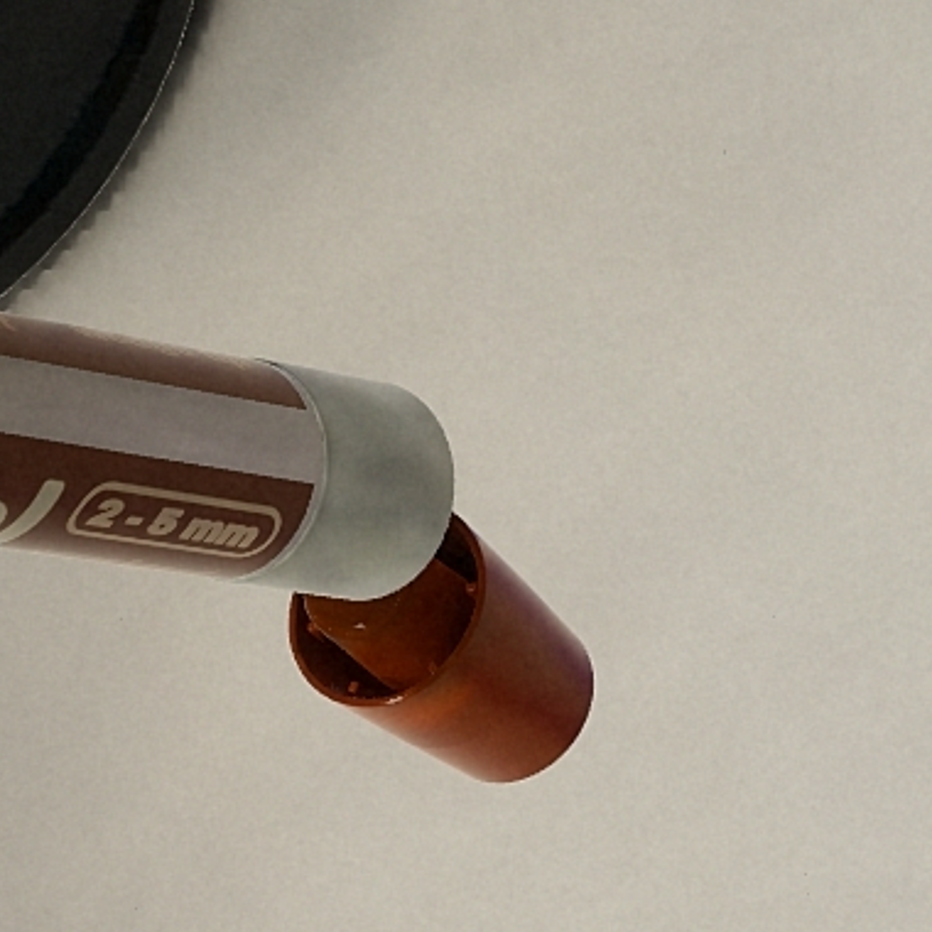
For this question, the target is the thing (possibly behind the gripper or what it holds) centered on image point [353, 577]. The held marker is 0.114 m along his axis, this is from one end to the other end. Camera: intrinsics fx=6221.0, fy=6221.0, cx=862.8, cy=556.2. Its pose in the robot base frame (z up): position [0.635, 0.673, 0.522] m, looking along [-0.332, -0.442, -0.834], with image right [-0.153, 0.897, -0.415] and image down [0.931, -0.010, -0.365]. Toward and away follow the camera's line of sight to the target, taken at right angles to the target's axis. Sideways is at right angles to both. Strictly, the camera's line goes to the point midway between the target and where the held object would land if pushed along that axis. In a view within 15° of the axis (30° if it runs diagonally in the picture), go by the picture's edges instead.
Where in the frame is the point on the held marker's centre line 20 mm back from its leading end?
(208, 464)
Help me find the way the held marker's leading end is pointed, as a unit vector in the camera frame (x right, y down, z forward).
[0.55, 0.09, 0.83]
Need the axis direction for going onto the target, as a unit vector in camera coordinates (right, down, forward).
[0.41, 0.37, 0.83]
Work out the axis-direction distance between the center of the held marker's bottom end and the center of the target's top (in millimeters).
4.3 mm
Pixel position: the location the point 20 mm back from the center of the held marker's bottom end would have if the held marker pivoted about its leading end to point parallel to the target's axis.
(244, 393)
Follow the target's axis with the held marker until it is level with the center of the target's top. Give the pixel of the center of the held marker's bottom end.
(395, 511)
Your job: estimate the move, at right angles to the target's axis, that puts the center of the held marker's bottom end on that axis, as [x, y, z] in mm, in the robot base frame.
[5.7, -2.7, 0.0]
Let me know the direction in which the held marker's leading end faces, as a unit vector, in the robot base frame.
[-0.27, 0.13, -0.95]
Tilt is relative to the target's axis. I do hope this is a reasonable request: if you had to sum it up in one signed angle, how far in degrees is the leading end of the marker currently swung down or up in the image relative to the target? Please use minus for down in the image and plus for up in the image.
+17°
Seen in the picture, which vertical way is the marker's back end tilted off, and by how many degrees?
Down, 17°
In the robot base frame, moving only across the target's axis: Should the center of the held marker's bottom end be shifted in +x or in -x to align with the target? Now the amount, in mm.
+x, 5.7 mm
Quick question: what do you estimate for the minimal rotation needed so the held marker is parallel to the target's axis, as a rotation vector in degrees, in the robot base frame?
[-8, -16, 0]
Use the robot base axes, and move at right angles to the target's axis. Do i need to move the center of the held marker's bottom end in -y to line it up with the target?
yes
